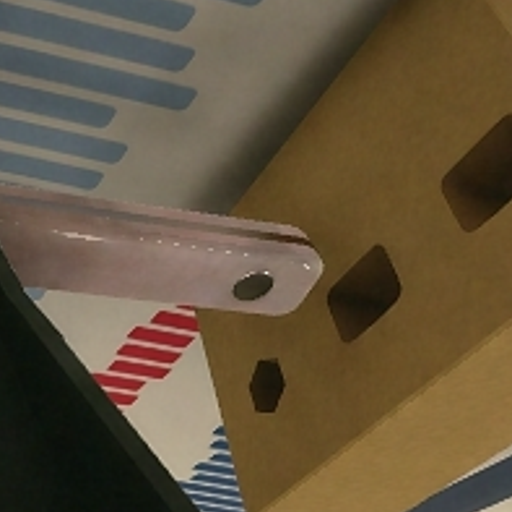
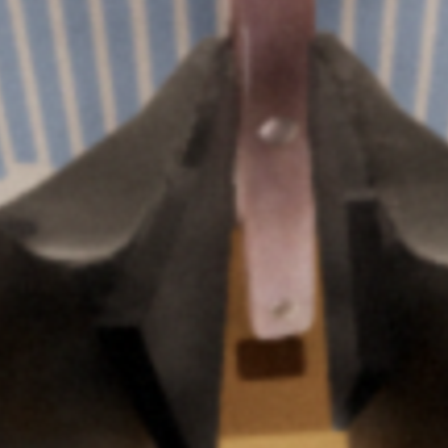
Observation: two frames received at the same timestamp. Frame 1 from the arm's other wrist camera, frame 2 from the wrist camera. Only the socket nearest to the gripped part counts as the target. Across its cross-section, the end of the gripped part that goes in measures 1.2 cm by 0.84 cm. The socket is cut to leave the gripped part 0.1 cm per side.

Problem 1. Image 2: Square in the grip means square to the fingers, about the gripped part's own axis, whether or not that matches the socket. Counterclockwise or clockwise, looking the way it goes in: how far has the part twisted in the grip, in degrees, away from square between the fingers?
counterclockwise, 13 degrees
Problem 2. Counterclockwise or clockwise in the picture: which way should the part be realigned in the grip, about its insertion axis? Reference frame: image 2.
clockwise
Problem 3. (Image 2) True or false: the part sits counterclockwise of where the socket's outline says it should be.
True.
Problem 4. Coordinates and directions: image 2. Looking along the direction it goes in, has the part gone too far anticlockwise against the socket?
Yes
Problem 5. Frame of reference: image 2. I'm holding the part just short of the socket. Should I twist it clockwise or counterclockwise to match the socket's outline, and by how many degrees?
Clockwise, 8 degrees.
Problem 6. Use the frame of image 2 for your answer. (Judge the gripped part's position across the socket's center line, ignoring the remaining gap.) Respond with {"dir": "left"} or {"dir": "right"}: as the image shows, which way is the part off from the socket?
{"dir": "right"}
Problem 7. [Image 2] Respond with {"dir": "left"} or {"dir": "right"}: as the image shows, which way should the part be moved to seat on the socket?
{"dir": "left"}
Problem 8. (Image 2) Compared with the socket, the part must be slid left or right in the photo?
Left
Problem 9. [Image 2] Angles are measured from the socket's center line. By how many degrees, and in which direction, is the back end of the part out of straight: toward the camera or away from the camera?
4°, toward the camera
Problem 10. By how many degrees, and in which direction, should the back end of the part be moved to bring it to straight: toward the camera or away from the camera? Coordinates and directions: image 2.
4°, away from the camera
